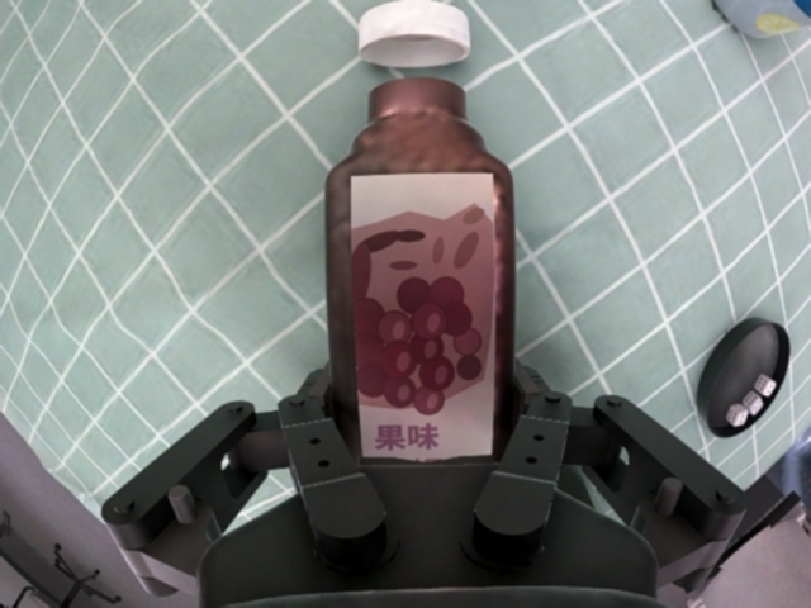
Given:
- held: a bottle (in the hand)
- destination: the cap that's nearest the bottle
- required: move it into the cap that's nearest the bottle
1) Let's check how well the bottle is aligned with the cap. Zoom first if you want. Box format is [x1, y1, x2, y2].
[200, 0, 700, 500]
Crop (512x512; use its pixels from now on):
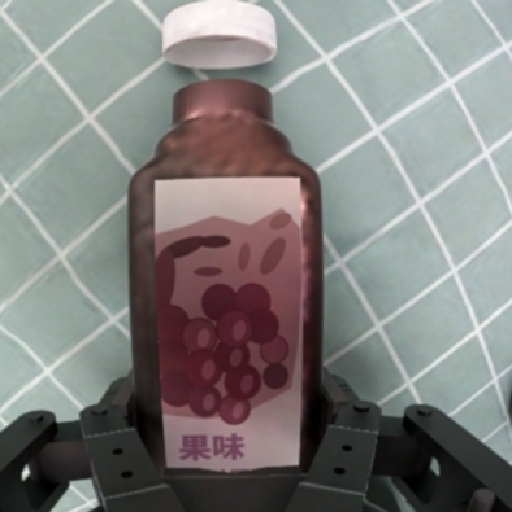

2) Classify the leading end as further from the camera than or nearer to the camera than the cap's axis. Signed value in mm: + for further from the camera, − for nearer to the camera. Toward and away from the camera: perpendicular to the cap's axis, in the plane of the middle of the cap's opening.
0.1
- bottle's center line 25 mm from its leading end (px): (224, 166)
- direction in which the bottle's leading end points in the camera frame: [-0.03, -1.00, -0.08]
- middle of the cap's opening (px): (219, 54)

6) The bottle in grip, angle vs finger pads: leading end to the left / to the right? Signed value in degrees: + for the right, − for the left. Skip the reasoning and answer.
0

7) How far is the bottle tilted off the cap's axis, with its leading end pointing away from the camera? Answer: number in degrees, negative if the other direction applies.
14

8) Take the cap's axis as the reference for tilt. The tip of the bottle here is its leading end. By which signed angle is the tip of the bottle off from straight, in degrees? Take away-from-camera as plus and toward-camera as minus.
+14°
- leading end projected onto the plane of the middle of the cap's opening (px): (220, 54)
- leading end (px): (222, 101)

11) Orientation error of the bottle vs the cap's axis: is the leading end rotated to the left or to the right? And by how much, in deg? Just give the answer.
1° left
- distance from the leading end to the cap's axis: 0.4 mm
